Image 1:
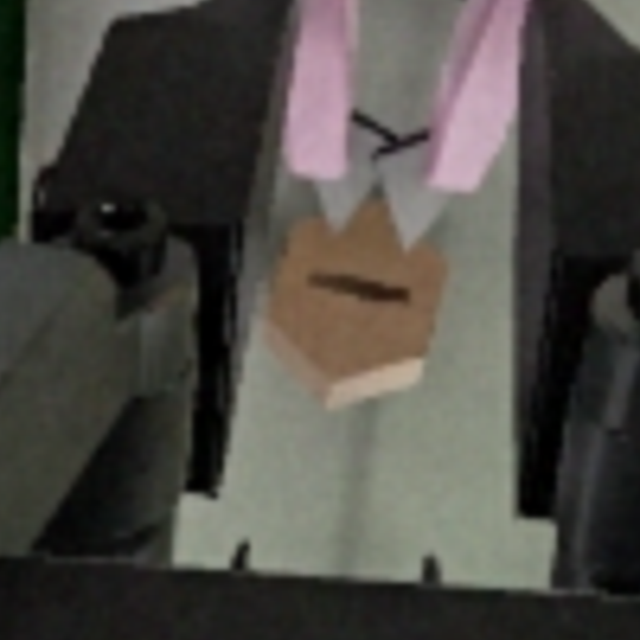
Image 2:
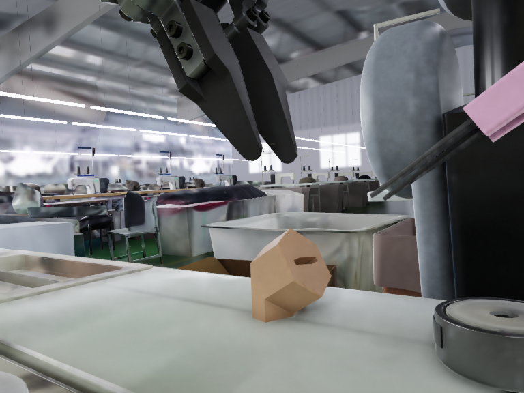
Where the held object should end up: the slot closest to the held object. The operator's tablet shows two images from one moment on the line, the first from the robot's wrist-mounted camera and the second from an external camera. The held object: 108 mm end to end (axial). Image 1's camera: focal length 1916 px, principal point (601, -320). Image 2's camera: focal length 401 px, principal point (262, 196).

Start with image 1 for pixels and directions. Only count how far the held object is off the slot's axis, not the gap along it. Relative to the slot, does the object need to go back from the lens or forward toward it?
Back from the lens, 4.2 mm.

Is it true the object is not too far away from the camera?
Yes

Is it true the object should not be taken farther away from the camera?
No
